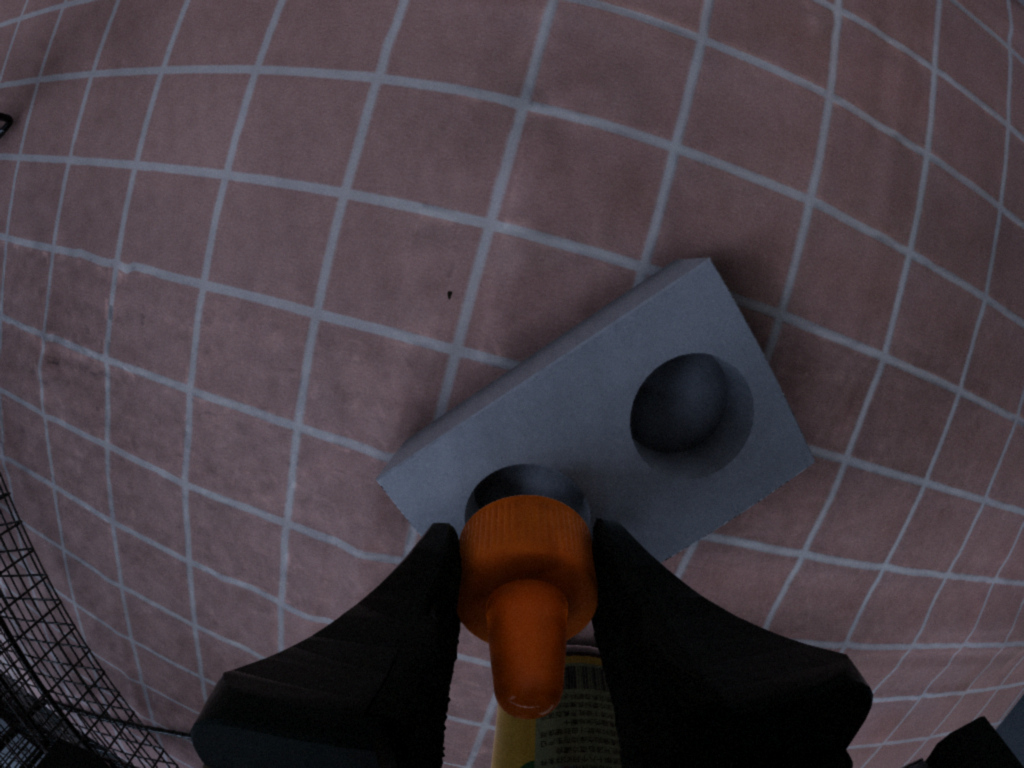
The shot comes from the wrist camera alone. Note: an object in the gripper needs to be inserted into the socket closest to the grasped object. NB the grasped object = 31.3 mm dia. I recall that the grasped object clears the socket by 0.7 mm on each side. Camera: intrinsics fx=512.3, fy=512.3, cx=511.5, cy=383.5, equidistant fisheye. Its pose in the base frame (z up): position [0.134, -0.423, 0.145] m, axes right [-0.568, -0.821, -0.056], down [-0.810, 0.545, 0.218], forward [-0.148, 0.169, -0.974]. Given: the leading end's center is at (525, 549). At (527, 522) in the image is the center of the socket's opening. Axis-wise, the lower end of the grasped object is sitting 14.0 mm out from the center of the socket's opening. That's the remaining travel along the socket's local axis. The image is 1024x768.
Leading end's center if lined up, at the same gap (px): (525, 549)
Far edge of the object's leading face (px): (521, 596)
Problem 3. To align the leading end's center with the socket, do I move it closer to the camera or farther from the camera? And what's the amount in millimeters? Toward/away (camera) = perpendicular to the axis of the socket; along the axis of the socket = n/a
0.2 mm farther
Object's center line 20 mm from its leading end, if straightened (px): (522, 599)
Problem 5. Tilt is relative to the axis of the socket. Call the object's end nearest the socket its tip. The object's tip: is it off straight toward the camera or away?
Toward, by 7°.
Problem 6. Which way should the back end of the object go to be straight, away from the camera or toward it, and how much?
Toward the camera, 7 degrees.
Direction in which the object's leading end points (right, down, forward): [0.00, -0.34, 0.94]
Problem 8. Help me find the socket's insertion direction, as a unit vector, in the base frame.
[0.00, 0.00, -1.00]
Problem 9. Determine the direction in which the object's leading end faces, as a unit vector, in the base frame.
[0.14, -0.03, -0.99]
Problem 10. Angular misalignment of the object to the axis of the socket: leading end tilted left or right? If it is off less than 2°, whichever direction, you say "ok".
Left
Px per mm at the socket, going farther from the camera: 3.4
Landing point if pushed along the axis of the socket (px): (527, 521)
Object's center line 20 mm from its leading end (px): (527, 608)
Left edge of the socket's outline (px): (464, 517)
